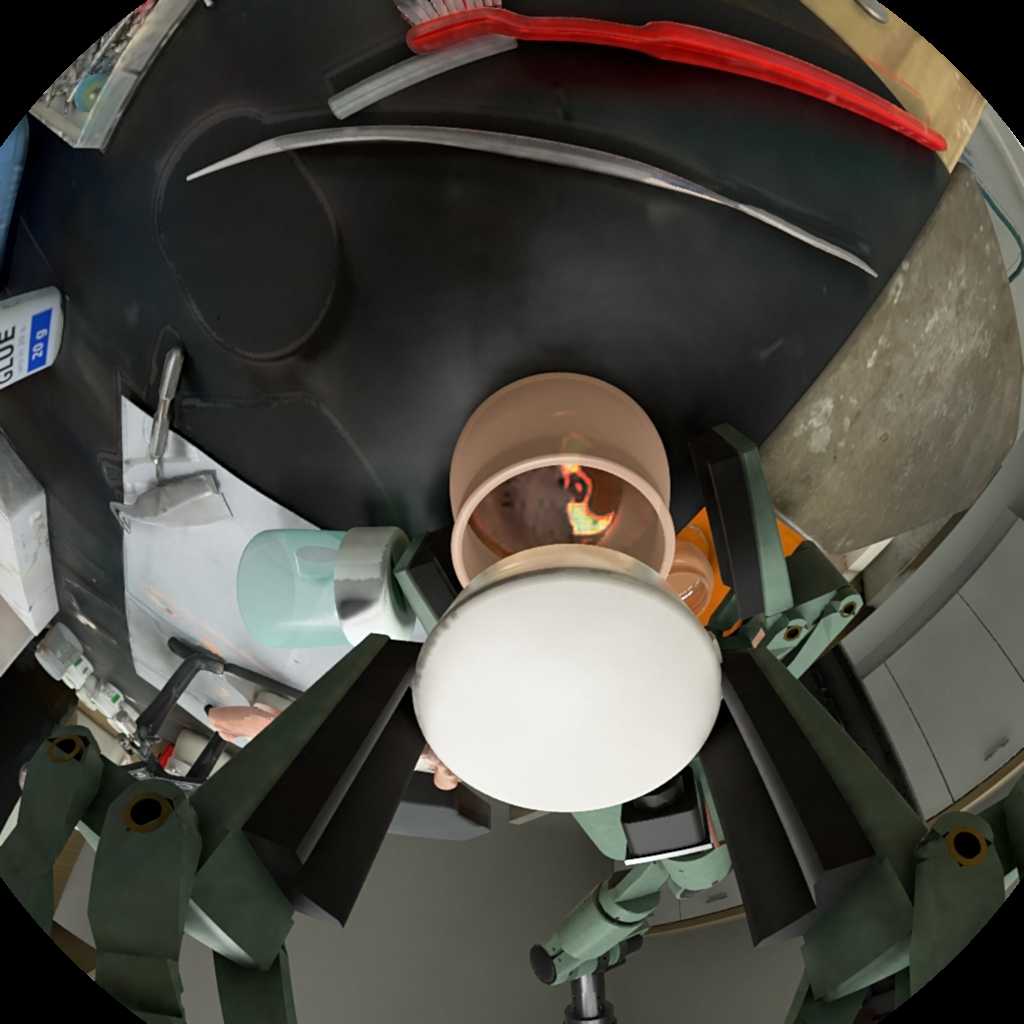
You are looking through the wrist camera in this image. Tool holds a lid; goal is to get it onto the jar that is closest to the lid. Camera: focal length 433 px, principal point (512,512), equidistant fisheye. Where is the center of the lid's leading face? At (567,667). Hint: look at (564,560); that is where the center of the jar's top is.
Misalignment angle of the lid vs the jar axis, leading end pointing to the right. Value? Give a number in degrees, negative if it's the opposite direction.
1
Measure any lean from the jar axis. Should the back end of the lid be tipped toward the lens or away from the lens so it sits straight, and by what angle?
Away from the lens, 18°
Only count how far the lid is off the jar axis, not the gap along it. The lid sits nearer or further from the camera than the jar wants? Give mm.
Further, 17.4 mm.
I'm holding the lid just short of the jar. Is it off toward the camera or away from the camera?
It's off away from the camera.
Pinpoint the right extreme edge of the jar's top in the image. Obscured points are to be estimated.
(676,553)
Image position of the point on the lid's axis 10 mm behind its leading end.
(567,694)
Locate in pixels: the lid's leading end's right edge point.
(694,658)
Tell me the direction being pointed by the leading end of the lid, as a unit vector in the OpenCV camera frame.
[0.11, -0.22, 0.97]
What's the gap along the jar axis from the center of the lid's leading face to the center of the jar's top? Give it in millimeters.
15.6 mm
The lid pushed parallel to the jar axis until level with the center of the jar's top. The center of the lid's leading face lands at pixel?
(565,617)
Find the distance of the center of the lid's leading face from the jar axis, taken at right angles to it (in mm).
17.4 mm
